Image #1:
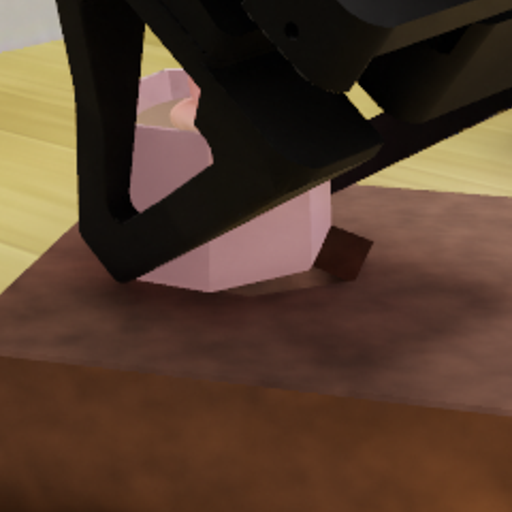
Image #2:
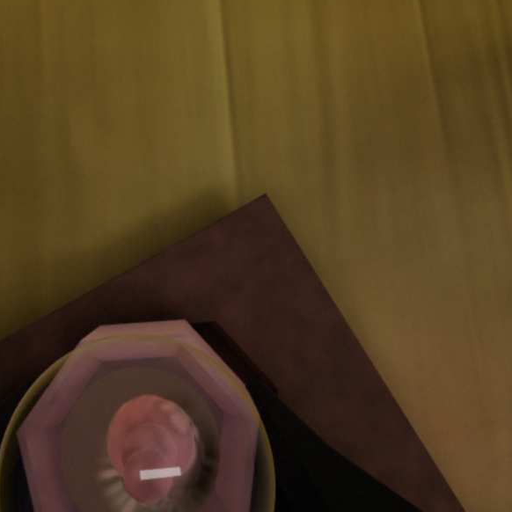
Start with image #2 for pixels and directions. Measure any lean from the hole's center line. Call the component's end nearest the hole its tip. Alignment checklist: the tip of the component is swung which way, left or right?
right
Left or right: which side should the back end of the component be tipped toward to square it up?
Right
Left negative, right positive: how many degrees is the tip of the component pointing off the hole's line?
5°
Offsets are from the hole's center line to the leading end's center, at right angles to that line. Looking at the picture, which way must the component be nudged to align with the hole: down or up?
Down
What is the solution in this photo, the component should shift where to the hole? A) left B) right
B
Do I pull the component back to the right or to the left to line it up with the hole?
right
